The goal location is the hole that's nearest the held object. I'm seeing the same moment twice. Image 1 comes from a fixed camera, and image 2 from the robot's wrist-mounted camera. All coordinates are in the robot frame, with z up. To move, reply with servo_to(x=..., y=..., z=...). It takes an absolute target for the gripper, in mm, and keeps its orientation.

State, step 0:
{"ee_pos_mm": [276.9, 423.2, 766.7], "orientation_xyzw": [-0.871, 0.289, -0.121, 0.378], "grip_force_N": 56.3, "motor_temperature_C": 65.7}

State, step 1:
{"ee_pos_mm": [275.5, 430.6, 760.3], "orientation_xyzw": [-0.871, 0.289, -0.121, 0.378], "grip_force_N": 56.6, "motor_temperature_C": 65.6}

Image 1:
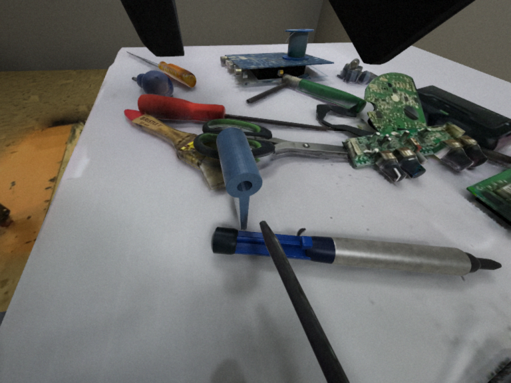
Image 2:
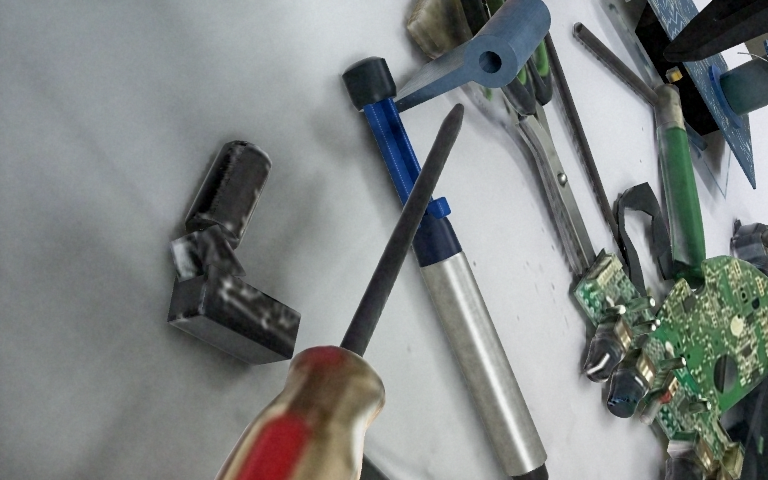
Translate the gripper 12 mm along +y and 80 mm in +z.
servo_to(x=275.5, y=442.6, z=840.3)
